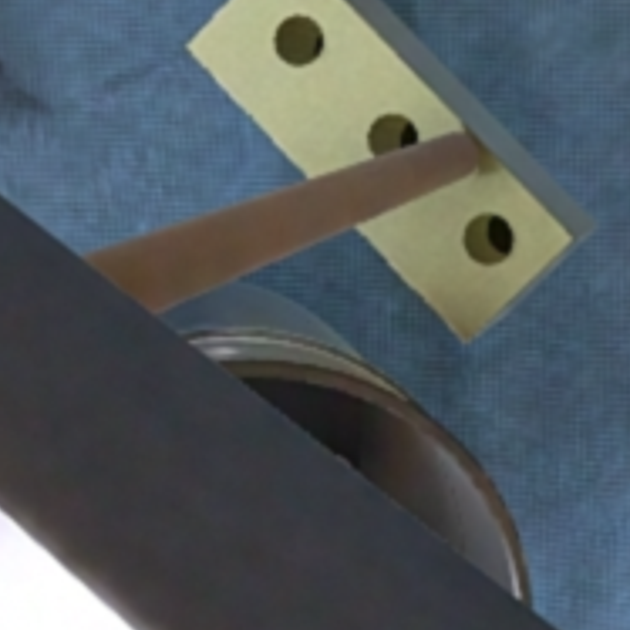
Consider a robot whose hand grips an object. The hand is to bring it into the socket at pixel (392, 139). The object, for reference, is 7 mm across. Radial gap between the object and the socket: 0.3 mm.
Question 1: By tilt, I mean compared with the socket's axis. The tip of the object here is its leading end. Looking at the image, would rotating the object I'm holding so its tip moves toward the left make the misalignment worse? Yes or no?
No
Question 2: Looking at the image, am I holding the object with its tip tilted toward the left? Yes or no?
No
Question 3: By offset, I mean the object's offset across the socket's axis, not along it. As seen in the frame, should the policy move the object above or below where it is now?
Above
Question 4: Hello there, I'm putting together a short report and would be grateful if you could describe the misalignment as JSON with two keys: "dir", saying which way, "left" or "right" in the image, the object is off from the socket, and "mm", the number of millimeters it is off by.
{"dir": "right", "mm": 9.7}
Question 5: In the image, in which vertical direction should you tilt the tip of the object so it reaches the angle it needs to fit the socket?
Down
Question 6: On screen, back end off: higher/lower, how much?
Lower, 6°
